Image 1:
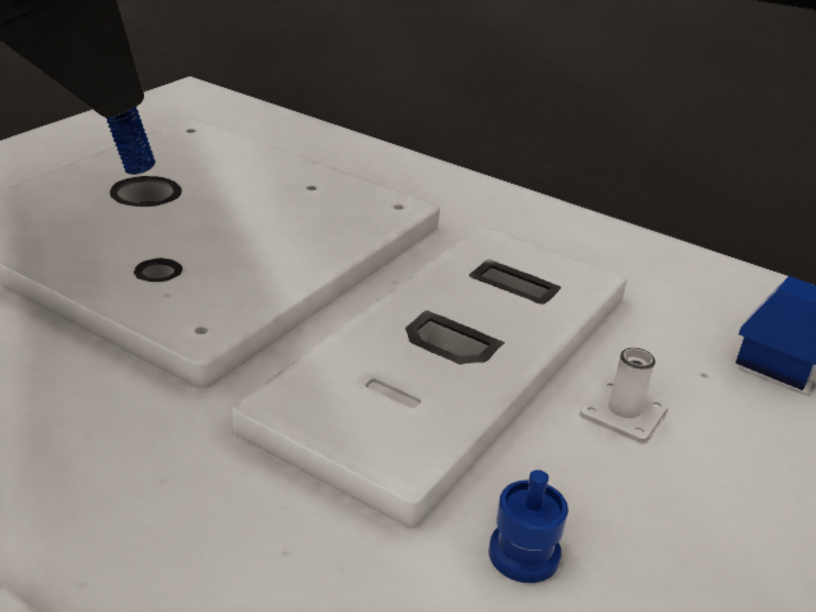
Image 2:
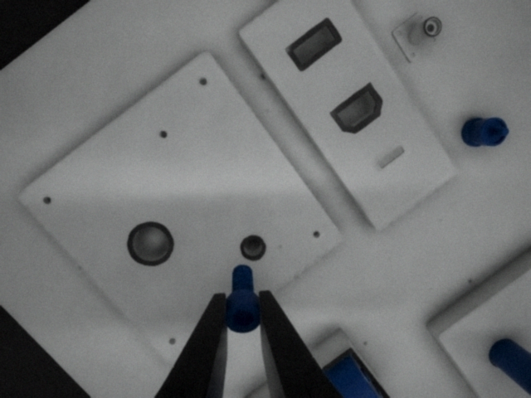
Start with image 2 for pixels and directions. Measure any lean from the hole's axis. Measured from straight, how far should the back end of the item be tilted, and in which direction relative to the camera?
13°, toward the camera
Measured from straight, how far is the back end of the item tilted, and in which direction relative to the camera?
13°, away from the camera
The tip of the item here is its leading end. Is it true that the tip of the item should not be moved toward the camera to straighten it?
Yes
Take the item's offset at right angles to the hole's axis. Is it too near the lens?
No
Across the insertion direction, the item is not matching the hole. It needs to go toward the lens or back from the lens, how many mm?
Toward the lens, 1.3 mm.
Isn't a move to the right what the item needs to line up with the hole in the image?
Yes
